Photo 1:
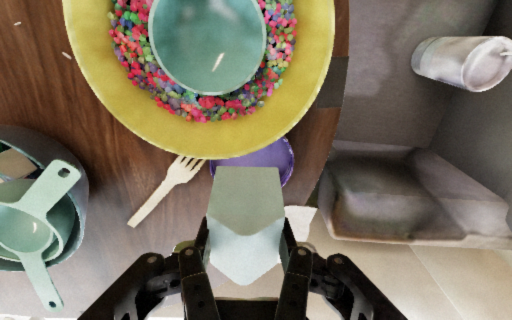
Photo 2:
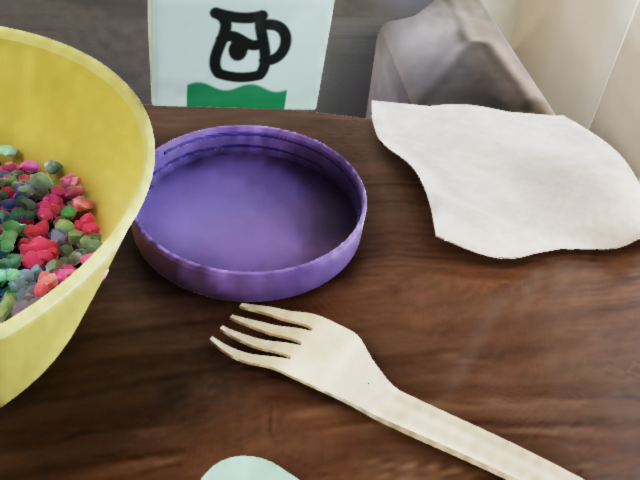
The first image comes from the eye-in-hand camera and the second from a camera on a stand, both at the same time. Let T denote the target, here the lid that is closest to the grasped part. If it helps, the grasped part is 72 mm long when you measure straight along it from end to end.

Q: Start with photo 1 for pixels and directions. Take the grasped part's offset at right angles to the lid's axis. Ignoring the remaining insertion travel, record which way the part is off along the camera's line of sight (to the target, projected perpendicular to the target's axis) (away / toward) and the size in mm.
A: Toward, 8.9 mm

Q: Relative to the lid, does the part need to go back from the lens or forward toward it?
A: Back from the lens, 8.9 mm.

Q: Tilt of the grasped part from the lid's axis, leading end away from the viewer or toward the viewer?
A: Toward

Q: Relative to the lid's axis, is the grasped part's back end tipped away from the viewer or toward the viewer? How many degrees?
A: Away, 4°

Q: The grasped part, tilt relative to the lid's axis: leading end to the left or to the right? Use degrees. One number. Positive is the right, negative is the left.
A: 1
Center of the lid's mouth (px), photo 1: (251, 165)
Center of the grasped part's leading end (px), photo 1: (246, 190)
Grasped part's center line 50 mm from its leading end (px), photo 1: (245, 235)
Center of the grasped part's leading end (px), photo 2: (227, 67)
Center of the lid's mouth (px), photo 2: (249, 190)
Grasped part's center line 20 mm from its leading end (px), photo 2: (231, 11)
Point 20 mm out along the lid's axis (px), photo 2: (249, 148)
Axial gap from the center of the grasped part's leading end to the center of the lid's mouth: 0.0579 m
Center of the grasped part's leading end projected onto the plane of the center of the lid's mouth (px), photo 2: (229, 201)
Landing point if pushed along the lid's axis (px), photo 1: (246, 158)

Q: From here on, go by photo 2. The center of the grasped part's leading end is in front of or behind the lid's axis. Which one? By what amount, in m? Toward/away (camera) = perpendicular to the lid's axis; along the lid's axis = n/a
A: In front, 0.0072 m

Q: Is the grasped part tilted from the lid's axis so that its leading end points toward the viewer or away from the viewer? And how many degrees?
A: 0°
